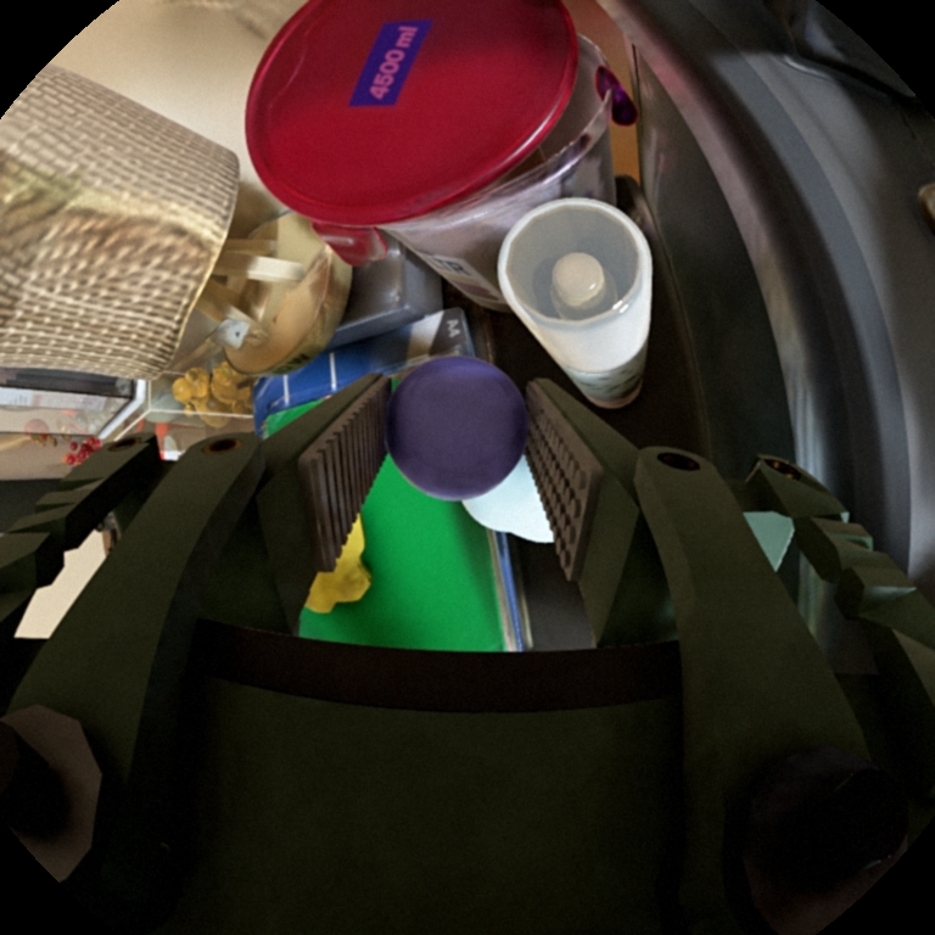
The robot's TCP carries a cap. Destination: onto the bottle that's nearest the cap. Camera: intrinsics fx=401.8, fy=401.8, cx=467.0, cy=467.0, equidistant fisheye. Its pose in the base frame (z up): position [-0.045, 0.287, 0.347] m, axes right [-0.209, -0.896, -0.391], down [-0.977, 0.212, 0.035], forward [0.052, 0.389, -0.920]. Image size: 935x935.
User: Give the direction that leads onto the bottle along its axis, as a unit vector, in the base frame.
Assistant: [0.00, 0.00, -1.00]
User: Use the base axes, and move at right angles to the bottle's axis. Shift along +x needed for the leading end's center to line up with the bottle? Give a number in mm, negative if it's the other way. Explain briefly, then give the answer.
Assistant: Move down in the image ≈ 15.5 mm, along [-0.98, 0.19, 0.00]
Move farther from the camera ≈ -9.2 mm, along [0.19, 0.98, 0.00]
x: 15.5 × -0.98 + -9.2 × 0.19 = -16.9 mm
Answer: -16.9
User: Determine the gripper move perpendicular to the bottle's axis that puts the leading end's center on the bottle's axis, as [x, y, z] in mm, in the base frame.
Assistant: [-17.0, -6.1, 0.0]
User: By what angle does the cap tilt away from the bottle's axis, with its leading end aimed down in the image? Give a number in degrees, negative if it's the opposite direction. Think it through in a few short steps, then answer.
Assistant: Leading end at [455, 434]
10 mm back along its center line: [456, 425]
If it were straight, that would be at [441, 432]
The difference has a component of 6.8 px up in the image
At about 3.42 px/mm, that's 6.8 / 3.42 = 2.0 mm
Its tail end leans asin(2.0 / 10) = 12° that way, so its leading end points down in the image
Answer: 12
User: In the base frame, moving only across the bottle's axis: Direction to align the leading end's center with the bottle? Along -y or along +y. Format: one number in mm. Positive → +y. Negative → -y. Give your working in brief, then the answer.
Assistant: Move down in the image ≈ 15.5 mm, along [-0.98, 0.19, 0.00]
Move farther from the camera ≈ -9.2 mm, along [0.19, 0.98, 0.00]
y: 15.5 × 0.19 + -9.2 × 0.98 = -6.1 mm
Answer: -6.1
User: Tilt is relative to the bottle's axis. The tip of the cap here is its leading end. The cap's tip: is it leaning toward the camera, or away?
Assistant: away
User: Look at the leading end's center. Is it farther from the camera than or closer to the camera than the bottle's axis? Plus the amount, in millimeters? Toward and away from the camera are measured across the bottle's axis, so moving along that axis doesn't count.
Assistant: 9.2 mm farther
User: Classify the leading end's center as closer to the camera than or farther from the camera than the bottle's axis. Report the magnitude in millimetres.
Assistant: 9.2 mm farther
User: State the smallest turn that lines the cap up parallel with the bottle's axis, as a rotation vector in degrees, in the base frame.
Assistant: [-27, -7, 0]
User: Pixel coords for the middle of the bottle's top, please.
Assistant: [505, 479]
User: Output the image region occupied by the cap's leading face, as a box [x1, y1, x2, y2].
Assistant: [389, 372, 521, 501]
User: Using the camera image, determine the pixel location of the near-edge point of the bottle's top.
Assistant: [558, 478]
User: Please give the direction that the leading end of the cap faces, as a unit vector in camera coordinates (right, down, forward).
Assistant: [-0.04, 0.18, 0.98]
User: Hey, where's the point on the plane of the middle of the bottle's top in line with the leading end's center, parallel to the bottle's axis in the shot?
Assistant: [479, 436]
